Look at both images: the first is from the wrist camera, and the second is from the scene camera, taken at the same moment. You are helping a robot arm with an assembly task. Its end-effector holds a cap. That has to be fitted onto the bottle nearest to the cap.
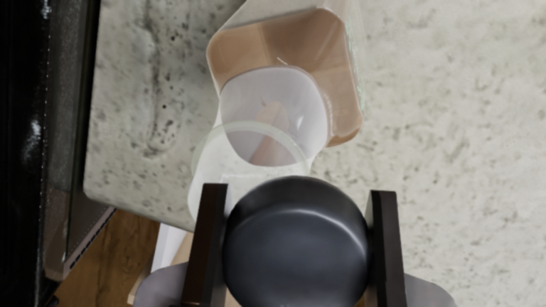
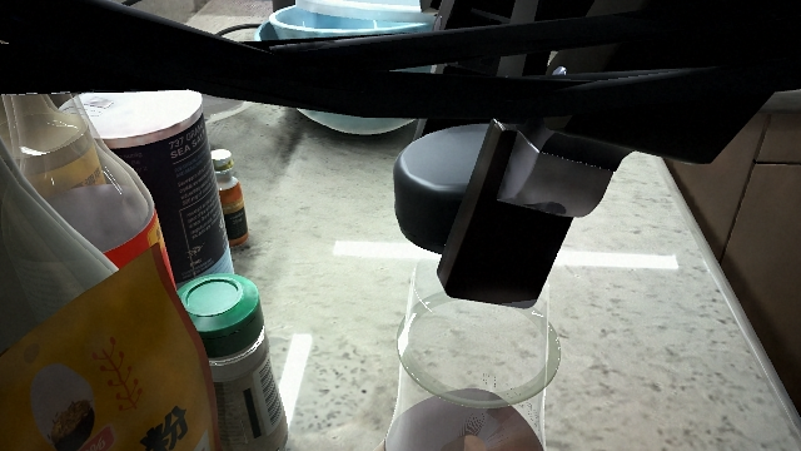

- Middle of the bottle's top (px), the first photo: (237, 207)
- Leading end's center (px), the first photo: (296, 237)
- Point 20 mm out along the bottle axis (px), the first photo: (220, 251)
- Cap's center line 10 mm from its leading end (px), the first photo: (295, 258)
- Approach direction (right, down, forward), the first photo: [0.16, -0.47, 0.87]
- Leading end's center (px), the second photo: (478, 213)
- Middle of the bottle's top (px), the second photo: (479, 278)
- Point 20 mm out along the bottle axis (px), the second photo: (485, 203)
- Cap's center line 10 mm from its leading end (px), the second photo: (476, 176)
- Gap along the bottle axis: 5 mm
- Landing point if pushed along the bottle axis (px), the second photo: (477, 231)
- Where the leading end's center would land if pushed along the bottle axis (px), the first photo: (298, 226)
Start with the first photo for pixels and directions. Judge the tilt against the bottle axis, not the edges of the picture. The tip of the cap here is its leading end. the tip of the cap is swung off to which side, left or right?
left
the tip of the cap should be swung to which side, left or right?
right
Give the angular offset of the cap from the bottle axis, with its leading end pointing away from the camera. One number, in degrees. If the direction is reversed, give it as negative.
7
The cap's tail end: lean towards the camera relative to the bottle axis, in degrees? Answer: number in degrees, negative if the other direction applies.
7
